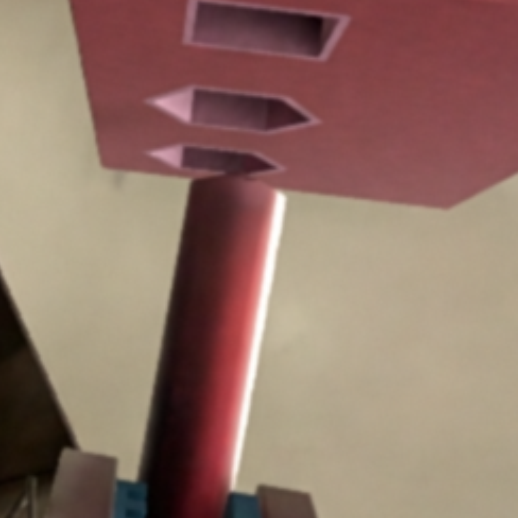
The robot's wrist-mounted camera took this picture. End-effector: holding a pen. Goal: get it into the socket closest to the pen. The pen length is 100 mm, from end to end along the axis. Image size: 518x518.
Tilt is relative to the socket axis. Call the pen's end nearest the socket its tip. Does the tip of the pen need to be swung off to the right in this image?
No.
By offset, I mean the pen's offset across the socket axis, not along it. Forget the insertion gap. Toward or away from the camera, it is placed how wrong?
Too far away from the camera
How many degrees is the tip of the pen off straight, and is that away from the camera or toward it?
3°, away from the camera
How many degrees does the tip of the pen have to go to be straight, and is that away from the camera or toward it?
3°, toward the camera
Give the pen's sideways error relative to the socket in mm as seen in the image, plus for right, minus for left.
+2 mm
